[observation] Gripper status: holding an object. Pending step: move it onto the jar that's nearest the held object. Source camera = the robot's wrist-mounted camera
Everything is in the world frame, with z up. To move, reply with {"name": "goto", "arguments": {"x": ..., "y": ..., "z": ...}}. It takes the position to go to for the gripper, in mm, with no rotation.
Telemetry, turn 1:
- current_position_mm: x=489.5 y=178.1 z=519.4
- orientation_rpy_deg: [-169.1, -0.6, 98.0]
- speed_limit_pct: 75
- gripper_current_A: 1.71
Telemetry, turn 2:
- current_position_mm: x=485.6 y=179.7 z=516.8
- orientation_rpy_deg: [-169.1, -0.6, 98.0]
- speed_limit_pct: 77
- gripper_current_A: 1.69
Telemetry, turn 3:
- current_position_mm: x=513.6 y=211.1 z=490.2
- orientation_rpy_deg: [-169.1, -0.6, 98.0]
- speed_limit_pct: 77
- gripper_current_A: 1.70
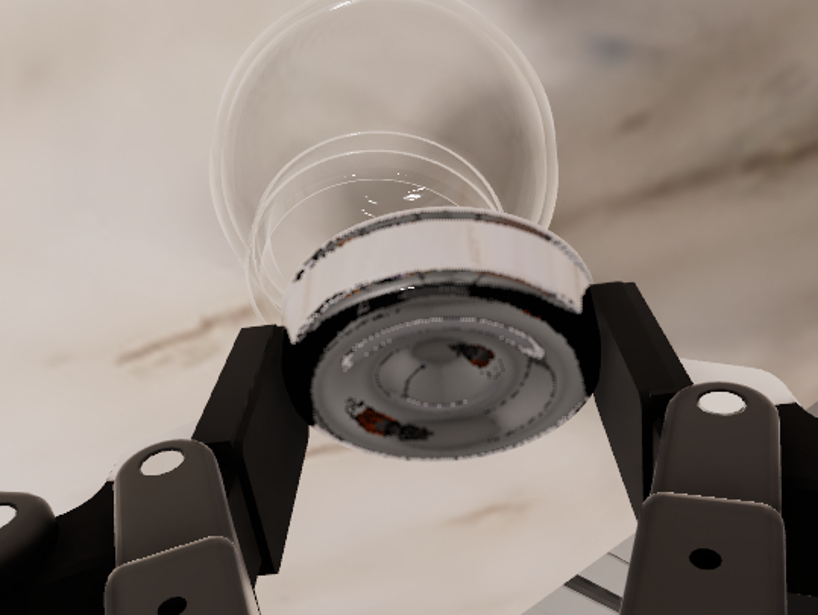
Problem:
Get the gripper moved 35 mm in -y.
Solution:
{"name": "goto", "arguments": {"x": 513.6, "y": 176.1, "z": 490.2}}

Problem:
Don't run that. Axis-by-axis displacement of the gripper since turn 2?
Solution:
x=28.0 y=31.4 z=-26.6

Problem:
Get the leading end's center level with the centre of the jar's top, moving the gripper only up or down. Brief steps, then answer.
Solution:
Now at x=513.6 y=211.1 z=490.2
Move by x=0.0 y=0.0 z=-9.7
x: 513.6 + 0.0 = 513.6
y: 211.1 + 0.0 = 211.1
z: 490.2 - 9.7 = 480.5
Answer: {"name": "goto", "arguments": {"x": 513.6, "y": 211.1, "z": 480.5}}
